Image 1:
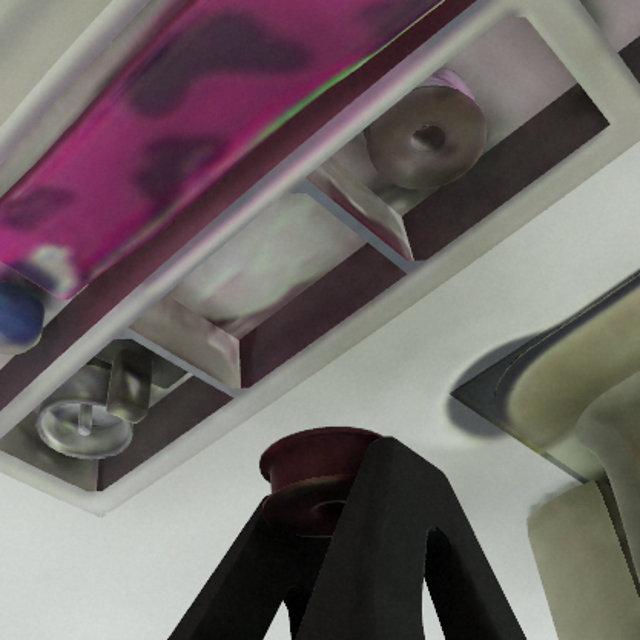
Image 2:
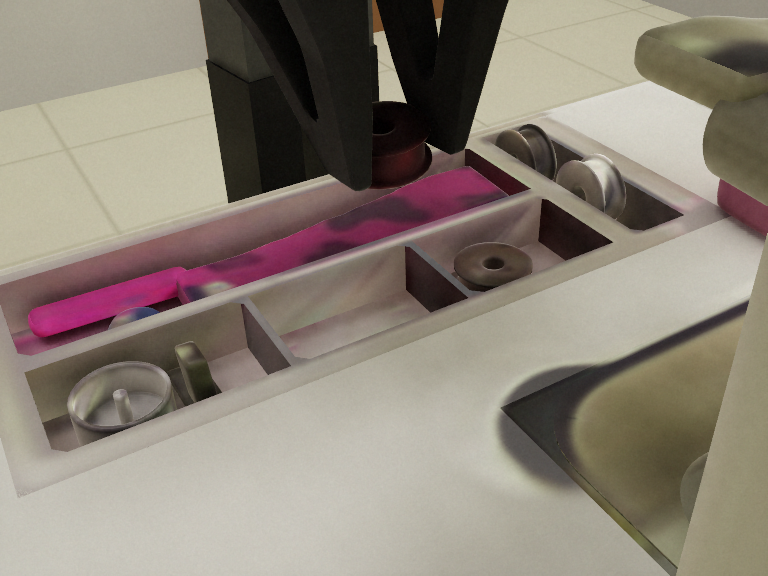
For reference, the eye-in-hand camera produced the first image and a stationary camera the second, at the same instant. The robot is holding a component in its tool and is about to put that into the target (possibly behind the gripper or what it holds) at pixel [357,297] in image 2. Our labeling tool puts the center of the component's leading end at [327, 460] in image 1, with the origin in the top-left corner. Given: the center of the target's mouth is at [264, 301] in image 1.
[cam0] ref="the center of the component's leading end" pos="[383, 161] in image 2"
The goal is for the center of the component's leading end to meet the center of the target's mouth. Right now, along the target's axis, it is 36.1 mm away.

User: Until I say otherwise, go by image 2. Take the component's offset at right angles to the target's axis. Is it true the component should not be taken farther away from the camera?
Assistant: No

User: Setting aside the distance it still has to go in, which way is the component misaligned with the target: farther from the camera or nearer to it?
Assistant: Nearer

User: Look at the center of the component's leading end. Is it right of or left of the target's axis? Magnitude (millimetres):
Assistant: right, 7 mm

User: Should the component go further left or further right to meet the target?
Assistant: left

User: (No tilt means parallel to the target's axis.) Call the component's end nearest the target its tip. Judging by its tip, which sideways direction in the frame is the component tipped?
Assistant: Right

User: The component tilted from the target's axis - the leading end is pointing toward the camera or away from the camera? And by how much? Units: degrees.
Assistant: away, 7 deg
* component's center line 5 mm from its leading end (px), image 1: [330, 489]
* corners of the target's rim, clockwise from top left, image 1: [127, 327], [296, 184], [408, 273], [241, 393]
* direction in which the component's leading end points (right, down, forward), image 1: [-0.12, -0.73, 0.67]
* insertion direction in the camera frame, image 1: [-0.14, -0.64, 0.76]
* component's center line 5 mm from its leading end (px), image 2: [381, 141]
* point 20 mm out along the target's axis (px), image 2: [352, 224]
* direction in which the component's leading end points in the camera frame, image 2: [0.07, 0.74, 0.67]
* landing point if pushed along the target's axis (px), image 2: [388, 299]
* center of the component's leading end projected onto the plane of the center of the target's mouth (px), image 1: [306, 296]
